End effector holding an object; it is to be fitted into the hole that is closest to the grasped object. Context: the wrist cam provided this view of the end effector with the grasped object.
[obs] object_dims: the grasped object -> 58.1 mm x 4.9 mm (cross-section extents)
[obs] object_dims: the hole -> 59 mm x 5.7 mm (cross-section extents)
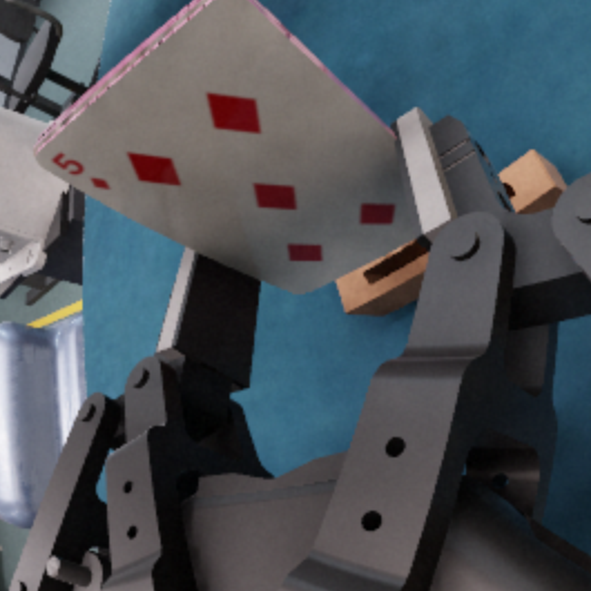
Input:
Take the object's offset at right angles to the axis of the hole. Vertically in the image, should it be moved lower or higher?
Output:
Higher
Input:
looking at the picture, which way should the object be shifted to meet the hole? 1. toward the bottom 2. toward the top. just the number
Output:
2
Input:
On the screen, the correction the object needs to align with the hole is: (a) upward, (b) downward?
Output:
(a) upward
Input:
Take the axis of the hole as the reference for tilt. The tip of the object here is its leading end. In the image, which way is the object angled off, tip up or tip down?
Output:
Tip down
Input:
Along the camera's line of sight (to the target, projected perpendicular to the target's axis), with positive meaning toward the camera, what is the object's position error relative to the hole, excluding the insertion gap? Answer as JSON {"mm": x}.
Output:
{"mm": -2}
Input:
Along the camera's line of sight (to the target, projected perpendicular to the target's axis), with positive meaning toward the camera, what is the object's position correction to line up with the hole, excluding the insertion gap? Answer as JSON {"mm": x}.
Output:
{"mm": 2}
